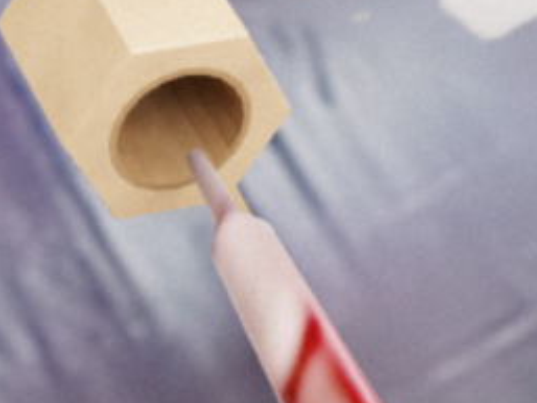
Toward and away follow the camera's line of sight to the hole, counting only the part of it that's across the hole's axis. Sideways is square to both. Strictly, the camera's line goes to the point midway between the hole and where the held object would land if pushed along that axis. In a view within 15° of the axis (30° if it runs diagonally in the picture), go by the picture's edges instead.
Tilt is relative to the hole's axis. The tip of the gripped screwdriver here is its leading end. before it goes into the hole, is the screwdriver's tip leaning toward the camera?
no
